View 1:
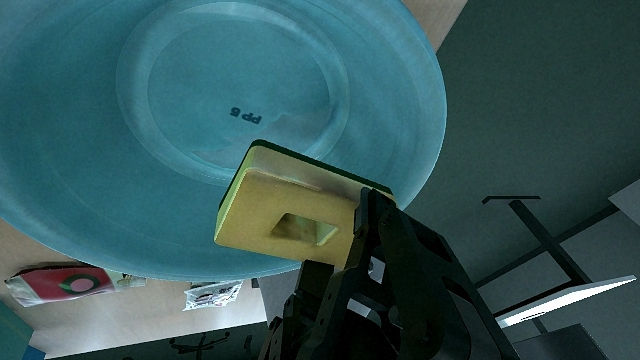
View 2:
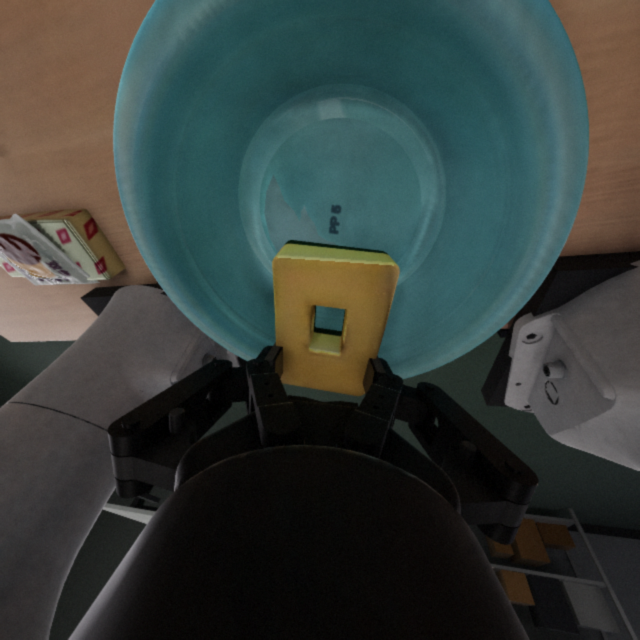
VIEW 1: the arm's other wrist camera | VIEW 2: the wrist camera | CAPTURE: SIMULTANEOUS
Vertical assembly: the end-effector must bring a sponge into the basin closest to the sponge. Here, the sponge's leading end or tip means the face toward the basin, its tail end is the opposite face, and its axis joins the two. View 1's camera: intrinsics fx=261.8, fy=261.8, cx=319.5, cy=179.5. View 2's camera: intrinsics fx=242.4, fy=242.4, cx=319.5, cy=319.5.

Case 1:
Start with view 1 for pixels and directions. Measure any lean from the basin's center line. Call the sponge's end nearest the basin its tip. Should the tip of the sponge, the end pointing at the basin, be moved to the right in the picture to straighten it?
No
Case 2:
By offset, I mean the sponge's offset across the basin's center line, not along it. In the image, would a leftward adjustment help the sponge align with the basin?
Yes
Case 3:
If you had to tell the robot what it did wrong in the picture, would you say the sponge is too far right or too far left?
I'd say it's too far right.
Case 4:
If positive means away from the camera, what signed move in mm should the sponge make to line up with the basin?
-11 mm
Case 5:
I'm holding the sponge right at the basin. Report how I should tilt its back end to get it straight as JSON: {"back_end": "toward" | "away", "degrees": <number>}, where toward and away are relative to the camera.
{"back_end": "away", "degrees": 5}
